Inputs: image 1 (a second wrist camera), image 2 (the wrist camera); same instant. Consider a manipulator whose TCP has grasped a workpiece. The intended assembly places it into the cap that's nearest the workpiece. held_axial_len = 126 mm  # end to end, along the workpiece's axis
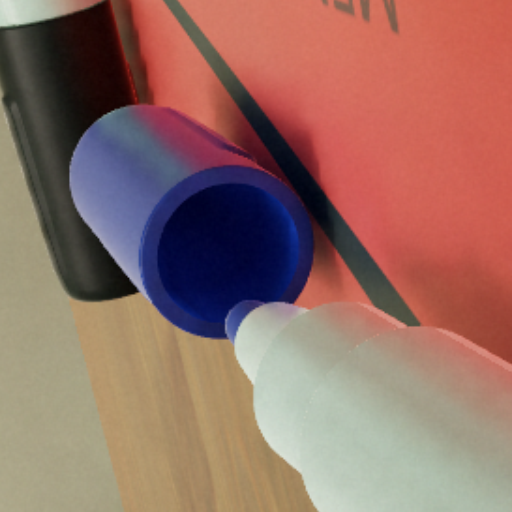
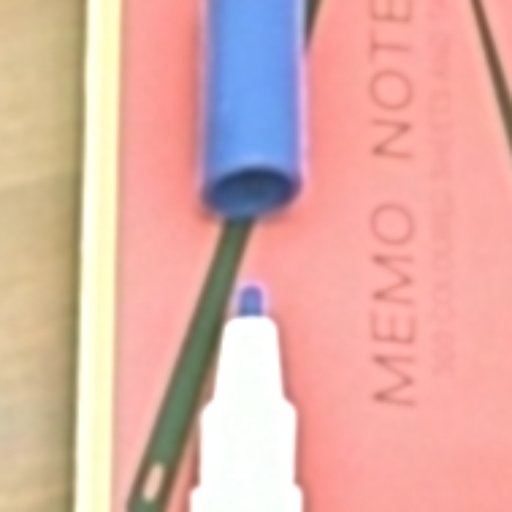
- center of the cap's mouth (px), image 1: (229, 253)
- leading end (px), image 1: (245, 321)
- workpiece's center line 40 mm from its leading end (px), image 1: (483, 491)
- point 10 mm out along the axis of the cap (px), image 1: (262, 283)
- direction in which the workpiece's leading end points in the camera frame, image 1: [-0.49, -0.20, 0.85]
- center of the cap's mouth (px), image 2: (251, 192)
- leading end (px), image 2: (251, 286)
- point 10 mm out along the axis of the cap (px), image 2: (250, 258)
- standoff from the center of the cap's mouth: 15.7 mm
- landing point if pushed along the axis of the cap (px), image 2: (251, 179)
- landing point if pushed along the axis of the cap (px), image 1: (194, 270)
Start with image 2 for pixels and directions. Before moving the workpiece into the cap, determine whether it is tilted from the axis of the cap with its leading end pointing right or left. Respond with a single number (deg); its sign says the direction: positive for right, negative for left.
1
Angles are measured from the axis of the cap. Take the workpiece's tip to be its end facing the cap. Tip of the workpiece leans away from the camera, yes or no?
No
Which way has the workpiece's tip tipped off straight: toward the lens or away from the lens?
Toward the lens, by 4°.
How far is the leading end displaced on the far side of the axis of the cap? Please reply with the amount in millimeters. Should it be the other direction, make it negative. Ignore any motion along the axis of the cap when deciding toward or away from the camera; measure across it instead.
-3.2
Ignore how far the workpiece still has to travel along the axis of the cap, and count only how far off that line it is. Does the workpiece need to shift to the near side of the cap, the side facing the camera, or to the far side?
far
